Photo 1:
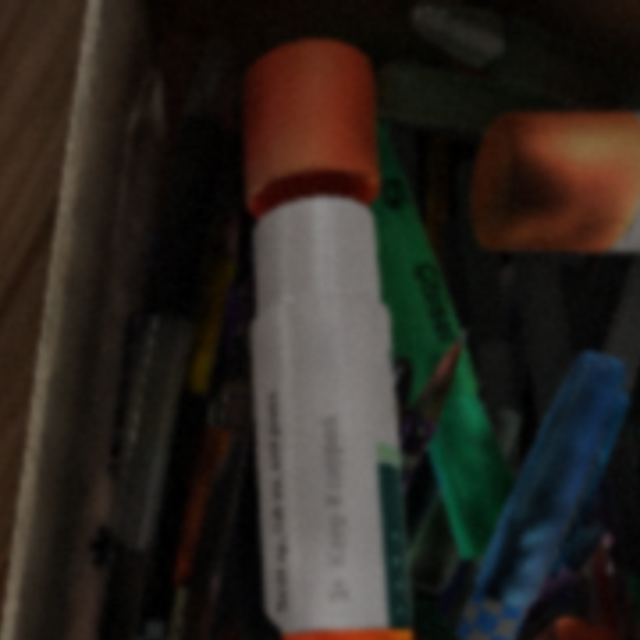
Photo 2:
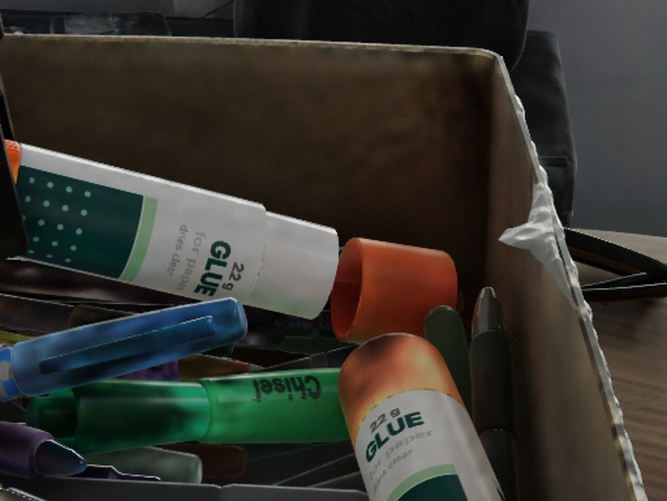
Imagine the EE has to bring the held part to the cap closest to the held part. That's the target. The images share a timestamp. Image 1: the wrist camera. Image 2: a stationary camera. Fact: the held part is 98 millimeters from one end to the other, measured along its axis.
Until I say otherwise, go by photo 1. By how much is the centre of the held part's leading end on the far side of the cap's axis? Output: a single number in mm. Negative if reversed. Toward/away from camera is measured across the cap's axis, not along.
-3.1
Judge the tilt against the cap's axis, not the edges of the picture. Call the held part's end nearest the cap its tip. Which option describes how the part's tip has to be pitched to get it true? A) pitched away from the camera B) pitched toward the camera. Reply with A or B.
B
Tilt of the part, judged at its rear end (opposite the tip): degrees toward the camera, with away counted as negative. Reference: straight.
6°
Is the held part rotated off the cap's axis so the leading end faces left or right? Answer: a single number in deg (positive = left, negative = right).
1
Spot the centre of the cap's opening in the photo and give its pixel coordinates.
[312, 199]
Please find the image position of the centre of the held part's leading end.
[313, 230]
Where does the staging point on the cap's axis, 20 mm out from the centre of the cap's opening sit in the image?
[316, 297]
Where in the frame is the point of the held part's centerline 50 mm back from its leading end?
[329, 477]
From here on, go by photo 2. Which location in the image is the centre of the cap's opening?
[346, 289]
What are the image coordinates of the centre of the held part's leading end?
[320, 273]
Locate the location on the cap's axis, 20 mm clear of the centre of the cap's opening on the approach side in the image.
[270, 278]
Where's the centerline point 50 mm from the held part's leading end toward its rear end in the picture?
[127, 227]
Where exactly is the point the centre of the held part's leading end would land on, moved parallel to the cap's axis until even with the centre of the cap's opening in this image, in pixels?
[349, 277]
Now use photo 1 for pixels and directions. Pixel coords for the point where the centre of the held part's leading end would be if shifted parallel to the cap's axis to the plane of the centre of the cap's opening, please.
[311, 192]
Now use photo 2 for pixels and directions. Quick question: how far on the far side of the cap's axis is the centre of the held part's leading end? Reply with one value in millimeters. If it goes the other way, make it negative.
-0.8
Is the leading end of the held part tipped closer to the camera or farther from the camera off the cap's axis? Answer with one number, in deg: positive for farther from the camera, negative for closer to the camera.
2
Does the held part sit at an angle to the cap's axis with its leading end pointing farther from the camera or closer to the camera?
Farther
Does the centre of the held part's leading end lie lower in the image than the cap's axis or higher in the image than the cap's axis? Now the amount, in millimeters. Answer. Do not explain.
Higher, 3.0 mm
